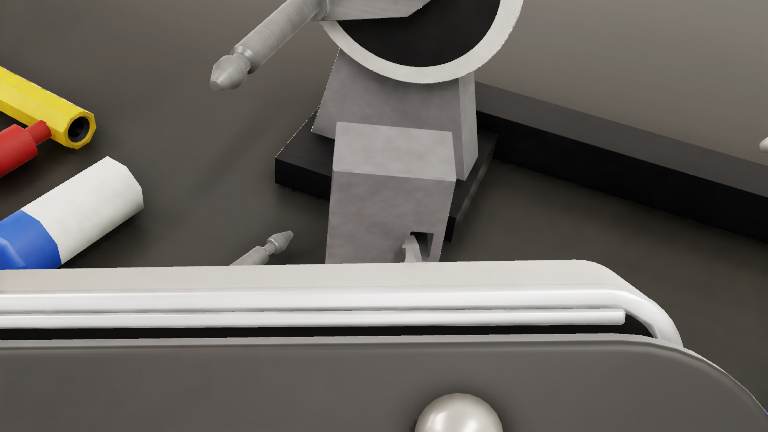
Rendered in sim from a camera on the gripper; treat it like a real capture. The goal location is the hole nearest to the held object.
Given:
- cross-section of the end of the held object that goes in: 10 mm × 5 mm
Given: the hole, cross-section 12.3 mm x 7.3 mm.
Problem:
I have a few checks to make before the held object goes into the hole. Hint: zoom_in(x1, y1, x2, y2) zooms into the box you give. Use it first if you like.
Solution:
zoom_in(360, 200, 460, 300)
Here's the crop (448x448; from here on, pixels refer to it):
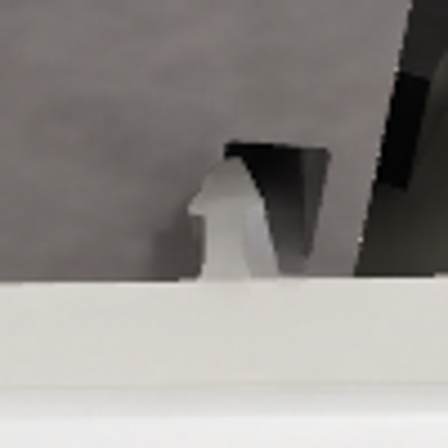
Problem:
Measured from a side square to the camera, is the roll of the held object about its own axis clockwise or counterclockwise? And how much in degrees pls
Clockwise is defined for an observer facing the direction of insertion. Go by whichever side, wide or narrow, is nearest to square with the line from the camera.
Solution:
Counterclockwise, 10°
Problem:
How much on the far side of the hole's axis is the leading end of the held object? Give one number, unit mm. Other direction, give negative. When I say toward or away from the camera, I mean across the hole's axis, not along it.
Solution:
-2.2
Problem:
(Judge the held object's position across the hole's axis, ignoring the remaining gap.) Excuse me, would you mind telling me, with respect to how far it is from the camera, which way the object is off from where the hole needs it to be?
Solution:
Too near the camera
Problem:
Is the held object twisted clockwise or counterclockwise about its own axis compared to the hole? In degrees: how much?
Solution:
Counterclockwise, 17°
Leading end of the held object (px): (236, 192)
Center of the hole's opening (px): (267, 208)
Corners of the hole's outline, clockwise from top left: (226, 140), (332, 148), (306, 275), (204, 266)
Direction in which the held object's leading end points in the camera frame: [0.02, -0.65, 0.76]
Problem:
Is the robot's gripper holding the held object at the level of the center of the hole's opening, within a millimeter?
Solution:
Yes
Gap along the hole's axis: 0.6 mm
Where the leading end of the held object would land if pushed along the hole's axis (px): (236, 186)
